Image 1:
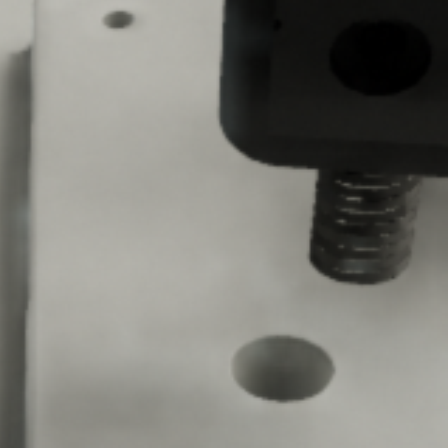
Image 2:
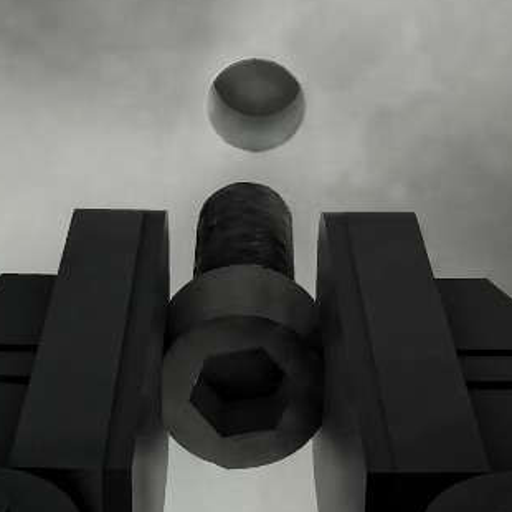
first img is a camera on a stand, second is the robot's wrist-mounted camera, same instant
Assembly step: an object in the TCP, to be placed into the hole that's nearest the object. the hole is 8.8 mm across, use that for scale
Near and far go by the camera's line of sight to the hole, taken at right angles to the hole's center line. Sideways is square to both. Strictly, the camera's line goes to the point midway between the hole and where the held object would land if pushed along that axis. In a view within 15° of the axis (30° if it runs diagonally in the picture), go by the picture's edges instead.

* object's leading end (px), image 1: (358, 259)
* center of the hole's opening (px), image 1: (281, 367)
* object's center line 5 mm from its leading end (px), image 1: (364, 214)
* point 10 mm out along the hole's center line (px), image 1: (287, 287)
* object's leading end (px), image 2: (244, 224)
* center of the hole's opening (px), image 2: (255, 105)
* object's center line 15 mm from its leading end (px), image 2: (243, 305)
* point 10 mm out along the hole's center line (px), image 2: (252, 144)
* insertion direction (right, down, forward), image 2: [0.05, -0.38, 0.92]
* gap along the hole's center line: 14 mm
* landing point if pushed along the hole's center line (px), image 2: (249, 162)
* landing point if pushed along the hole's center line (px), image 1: (347, 376)

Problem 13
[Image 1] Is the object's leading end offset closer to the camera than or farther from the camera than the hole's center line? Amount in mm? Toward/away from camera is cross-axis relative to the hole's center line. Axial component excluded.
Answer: 1 mm closer

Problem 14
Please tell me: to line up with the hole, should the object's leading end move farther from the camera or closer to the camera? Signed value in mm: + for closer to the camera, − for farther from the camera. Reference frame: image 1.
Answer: -1

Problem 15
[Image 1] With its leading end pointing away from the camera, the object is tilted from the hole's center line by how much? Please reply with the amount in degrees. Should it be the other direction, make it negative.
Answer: -1.4

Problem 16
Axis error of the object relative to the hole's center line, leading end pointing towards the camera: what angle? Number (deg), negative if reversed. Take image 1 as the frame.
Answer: +1.4

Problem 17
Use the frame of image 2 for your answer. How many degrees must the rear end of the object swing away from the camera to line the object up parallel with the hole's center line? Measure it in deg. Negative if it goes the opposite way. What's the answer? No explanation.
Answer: -0.8

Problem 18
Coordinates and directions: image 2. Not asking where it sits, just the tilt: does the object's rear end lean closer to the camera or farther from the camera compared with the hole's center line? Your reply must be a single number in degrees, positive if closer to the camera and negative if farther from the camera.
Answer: -0.8
